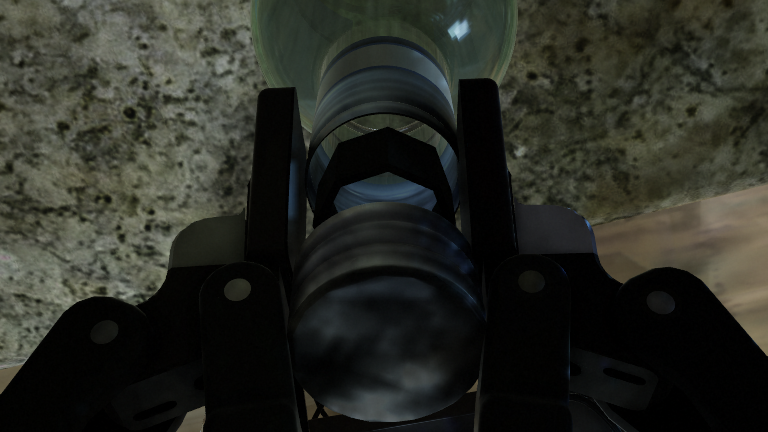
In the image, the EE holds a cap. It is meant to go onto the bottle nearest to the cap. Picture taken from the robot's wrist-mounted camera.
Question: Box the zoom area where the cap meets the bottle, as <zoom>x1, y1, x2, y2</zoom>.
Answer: <zoom>270, 110, 570, 410</zoom>
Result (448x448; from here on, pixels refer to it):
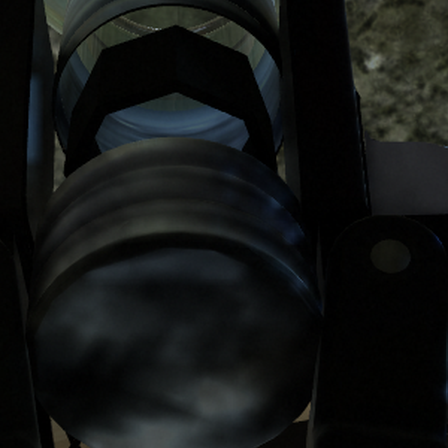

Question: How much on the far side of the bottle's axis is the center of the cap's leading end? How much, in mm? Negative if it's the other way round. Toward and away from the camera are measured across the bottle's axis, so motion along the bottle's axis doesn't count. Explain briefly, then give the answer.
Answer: Leading end at (172, 248), bottle at (171, 177)
Gap along the axis ≈ 9.8 mm
Pushed straight on, it lands at (172, 201)
Its miss has a component of 23.4 px away from the camera
Scale that way ≈ 7.58 px/mm
Offset = 23.4 / 7.58 = 3.1 mm
Answer: 3.1

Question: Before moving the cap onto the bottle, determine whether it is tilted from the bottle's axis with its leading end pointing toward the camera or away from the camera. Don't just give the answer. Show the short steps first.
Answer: If it were straight, the cap would be seen about 33° from end-on
It's seen about 37° from end-on
Its rear end leans 37 - 33 = 4° away from the camera, so its leading end points toward the camera
Answer: Toward

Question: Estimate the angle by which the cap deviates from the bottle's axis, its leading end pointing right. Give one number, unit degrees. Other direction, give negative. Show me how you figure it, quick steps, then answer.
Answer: Leading end at (172, 248)
10 mm back along its center line: (174, 308)
If it were straight, that would be at (172, 302)
The difference has a component of 1.8 px right
At about 9.87 px/mm, that's 1.8 / 9.87 = 0.2 mm
Its rear end leans asin(0.2 / 10) = 1° that way, so its leading end points left
Answer: -1

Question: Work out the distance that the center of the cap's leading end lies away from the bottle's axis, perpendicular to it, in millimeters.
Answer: 3.1 mm
